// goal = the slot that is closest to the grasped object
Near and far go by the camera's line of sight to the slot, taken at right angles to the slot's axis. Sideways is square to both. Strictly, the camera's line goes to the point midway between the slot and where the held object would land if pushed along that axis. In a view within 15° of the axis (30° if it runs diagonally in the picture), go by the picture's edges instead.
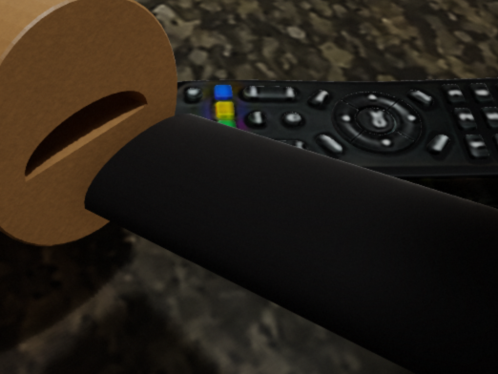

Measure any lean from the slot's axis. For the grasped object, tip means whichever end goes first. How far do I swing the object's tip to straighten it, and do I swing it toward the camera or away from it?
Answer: 2°, toward the camera

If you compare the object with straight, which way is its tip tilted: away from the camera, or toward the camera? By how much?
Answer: Away from the camera, 2 degrees

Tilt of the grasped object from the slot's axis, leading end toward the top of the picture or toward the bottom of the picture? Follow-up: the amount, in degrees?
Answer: down, 5°

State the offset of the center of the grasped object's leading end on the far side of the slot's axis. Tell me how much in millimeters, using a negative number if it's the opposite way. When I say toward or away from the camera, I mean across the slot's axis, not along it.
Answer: 1.5

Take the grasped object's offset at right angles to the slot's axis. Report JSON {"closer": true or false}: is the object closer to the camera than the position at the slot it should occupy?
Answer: {"closer": false}

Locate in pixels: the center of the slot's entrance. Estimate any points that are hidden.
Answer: [86, 124]

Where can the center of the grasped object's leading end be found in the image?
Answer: [142, 148]

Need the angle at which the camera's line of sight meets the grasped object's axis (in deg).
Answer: 49°

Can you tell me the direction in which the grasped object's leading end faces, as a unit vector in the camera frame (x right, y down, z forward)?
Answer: [-0.70, -0.21, 0.69]

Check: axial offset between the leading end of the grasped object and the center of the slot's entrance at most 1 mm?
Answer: no

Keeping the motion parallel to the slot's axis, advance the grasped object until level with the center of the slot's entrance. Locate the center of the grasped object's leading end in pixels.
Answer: [91, 123]

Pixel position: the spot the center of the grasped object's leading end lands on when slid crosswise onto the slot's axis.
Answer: [137, 149]

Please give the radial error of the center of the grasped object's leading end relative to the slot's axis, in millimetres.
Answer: 1.6 mm
